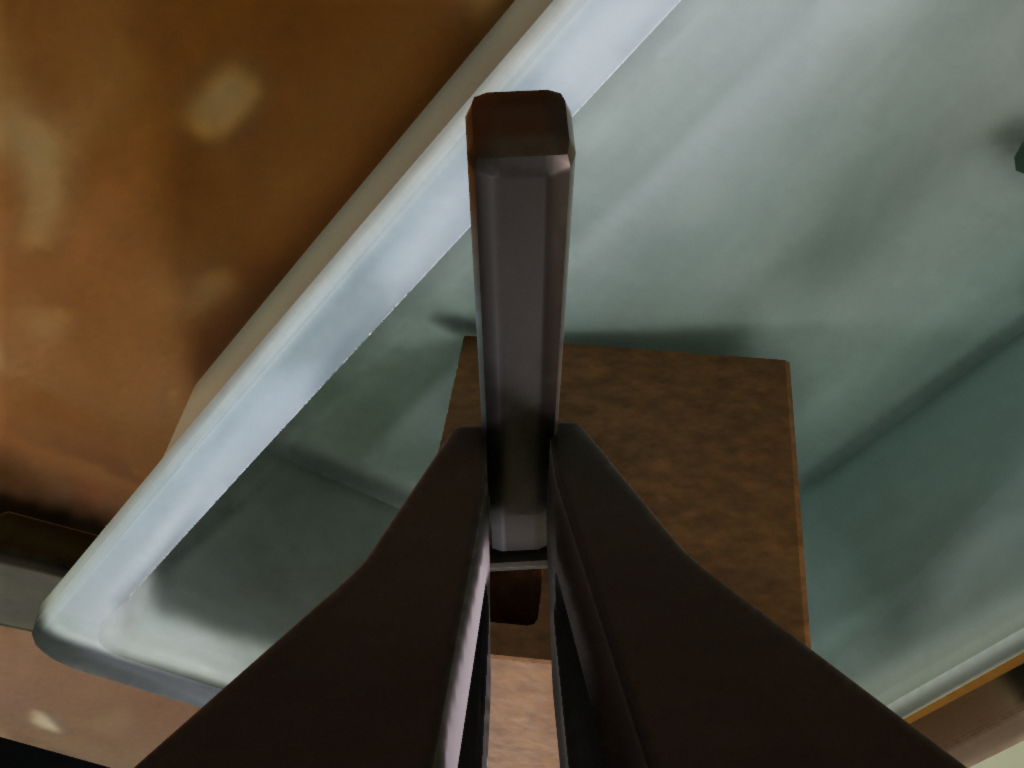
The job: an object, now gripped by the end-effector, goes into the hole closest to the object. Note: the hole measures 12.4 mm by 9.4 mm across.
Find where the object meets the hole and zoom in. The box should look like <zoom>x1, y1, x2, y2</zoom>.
<zoom>210, 188, 790, 768</zoom>
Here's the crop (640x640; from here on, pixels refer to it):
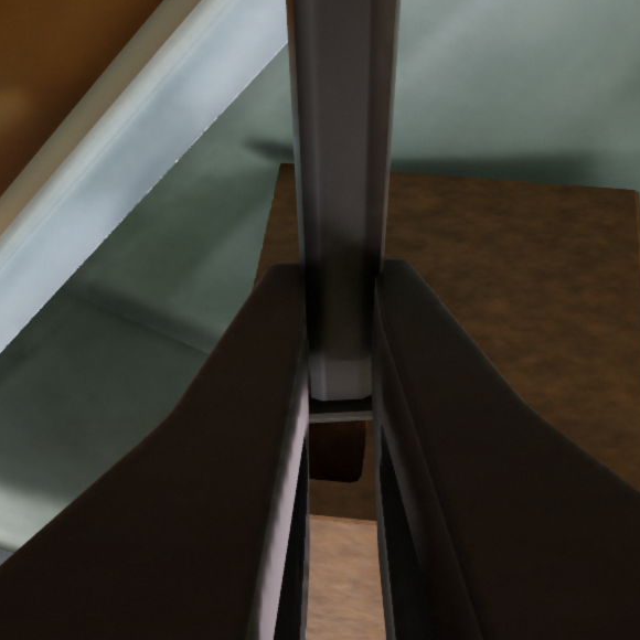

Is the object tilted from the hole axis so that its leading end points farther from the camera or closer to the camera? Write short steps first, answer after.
If it were straight, the object would be seen about 38° from end-on
It's seen about 23° from end-on
Its tail end leans 38 - 23 = 15° closer to the camera, so its leading end points farther from the camera
Answer: farther

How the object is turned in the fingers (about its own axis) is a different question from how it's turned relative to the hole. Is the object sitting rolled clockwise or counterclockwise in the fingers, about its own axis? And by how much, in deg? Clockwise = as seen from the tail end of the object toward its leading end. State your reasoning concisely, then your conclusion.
Across its leading end, its midline runs from (273, 391) to (379, 386)
Square in the fingers, that would run from (273, 390) to (379, 388)
So it's rolled about 2° counterclockwise
Answer: 2 degrees counterclockwise

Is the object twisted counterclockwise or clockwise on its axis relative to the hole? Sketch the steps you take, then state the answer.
Across its leading end, its midline runs from (273, 391) to (379, 386)
Matched to the hole, that would run from (273, 383) to (379, 394)
So it's rolled about 10° counterclockwise
Answer: counterclockwise

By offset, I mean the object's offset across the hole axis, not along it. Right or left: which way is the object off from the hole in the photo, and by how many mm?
Right, 1.8 mm

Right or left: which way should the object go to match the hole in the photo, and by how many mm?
Left, 1.8 mm

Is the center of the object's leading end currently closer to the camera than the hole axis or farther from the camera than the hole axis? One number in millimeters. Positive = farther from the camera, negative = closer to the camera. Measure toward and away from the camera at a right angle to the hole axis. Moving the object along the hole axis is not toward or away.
-3.5

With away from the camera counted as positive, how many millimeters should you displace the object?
3.5 mm
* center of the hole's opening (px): (310, 443)
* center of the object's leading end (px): (326, 389)
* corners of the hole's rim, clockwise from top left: (262, 405), (369, 415), (360, 483), (249, 472)
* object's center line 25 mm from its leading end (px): (323, 277)

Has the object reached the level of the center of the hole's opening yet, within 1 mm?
no
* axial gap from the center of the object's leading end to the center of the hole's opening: 14.3 mm
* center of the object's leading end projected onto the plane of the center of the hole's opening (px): (327, 469)
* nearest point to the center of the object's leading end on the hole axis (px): (307, 363)
